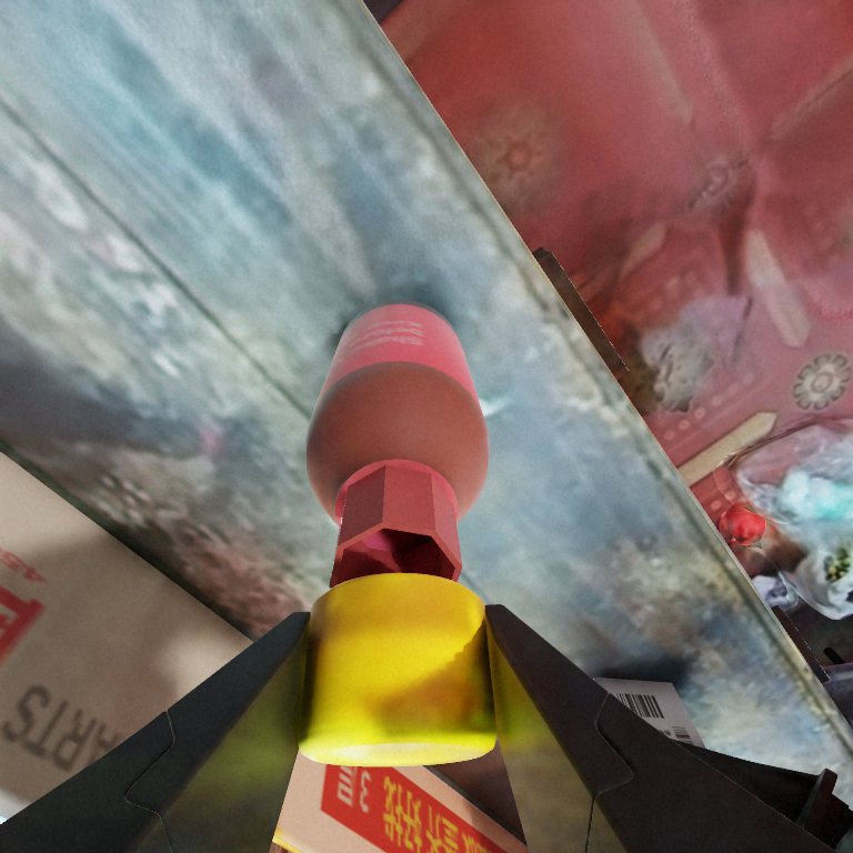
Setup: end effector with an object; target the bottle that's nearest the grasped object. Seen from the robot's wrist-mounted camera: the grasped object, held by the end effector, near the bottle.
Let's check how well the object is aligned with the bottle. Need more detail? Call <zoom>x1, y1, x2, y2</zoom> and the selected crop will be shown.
<zoom>210, 423, 640, 853</zoom>
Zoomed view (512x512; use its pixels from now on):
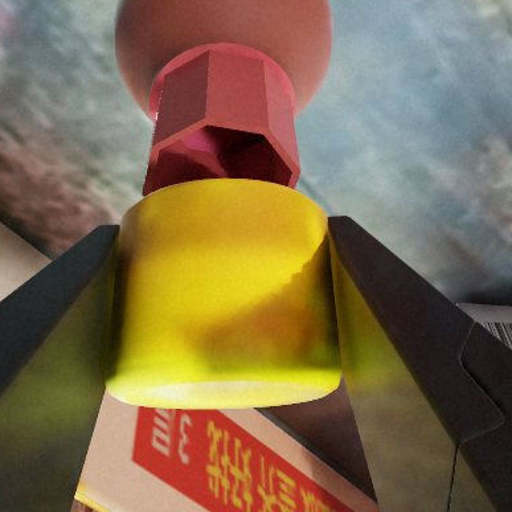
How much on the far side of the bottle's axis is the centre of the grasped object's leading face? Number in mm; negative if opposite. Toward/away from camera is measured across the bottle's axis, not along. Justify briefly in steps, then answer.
Leading end at (224, 214), bottle at (221, 182)
Gap along the axis ≈ 7.8 mm
Pushed straight on, it lands at (225, 182)
Its miss has a component of 0.4 px to the near side
Scale that way ≈ 4.35 px/mm
Offset = 0.4 / 4.35 = 0.1 mm
Answer: -0.1
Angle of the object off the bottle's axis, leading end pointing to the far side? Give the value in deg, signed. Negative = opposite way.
-26
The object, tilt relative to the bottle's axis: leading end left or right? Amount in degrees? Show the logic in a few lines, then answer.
Leading end at (224, 214)
20 mm back along its center line: (224, 346)
If it were straight, that would be at (223, 317)
The difference has a component of 1.8 px right
At about 6.91 px/mm, that's 1.8 / 6.91 = 0.3 mm
Its rear end leans asin(0.3 / 20) = 1° that way, so its leading end points left
Answer: 1° left
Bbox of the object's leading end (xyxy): [126, 174, 322, 245]
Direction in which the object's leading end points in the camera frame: [-0.03, -0.79, 0.61]
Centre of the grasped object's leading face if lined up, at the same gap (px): (220, 214)
